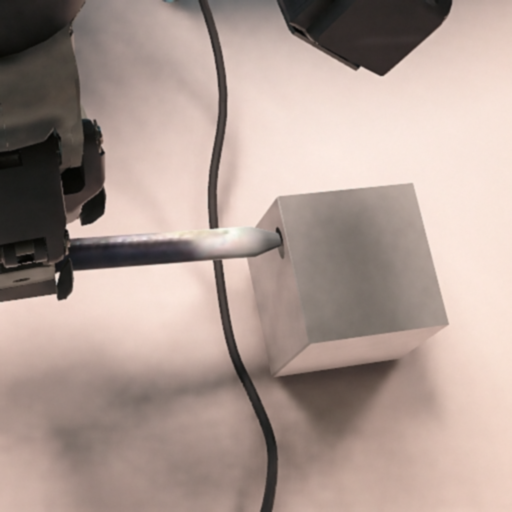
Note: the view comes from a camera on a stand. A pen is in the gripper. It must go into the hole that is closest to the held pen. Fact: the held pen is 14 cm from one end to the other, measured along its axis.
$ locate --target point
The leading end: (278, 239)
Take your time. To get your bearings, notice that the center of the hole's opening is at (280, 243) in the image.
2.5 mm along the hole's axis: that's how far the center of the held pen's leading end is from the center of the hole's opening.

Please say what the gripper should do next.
Swing the pen's rear end 6.8° away from the camera, pivoting on its leading end. Move the pen 1.2 mm down in the image and 6.4 mm away from the camera. Then slide it straight in.
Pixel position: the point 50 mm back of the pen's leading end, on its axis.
(142, 250)
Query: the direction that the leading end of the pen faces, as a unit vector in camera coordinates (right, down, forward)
[0.91, -0.07, 0.42]
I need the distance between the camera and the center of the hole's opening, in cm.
43.1 cm
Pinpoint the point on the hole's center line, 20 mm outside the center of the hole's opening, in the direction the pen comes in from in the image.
(225, 249)
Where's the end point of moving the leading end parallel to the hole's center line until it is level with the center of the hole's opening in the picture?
(285, 238)
